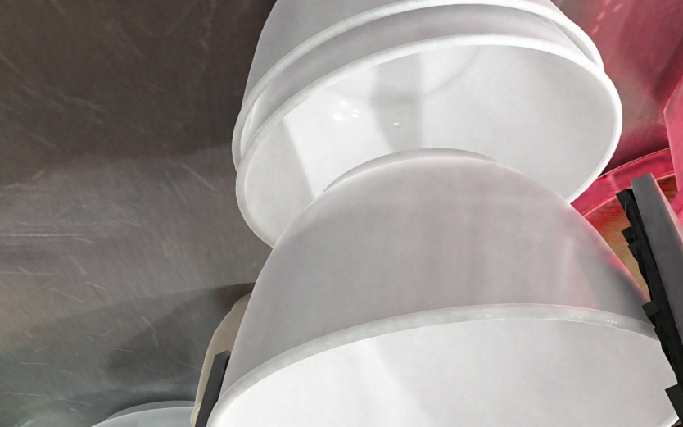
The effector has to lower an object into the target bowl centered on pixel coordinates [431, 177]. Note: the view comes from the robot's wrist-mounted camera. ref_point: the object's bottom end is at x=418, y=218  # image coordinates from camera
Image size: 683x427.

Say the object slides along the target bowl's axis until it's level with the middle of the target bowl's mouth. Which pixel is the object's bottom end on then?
x=409, y=183
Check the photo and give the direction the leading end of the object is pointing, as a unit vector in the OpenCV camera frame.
[-0.08, -0.77, 0.63]
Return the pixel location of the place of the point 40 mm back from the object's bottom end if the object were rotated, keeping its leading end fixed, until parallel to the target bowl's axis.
x=460, y=385
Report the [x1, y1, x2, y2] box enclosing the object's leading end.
[308, 146, 528, 275]
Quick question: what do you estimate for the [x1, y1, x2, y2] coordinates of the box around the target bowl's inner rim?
[244, 45, 615, 267]
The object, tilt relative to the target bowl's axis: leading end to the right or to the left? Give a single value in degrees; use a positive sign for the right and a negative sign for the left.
4.1
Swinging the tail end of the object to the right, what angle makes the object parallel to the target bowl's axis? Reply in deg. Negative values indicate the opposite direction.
4.1
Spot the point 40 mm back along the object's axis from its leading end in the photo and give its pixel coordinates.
x=443, y=382
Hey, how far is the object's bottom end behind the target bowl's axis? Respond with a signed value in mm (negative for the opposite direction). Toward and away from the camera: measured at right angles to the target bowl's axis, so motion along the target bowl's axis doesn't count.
0.2
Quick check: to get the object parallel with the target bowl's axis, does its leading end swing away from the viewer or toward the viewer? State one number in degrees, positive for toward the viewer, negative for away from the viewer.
5.3
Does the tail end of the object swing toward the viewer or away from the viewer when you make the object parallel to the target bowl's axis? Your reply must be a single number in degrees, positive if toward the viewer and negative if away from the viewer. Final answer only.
-5.3
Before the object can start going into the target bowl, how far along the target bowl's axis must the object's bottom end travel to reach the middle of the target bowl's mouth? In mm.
9.8 mm
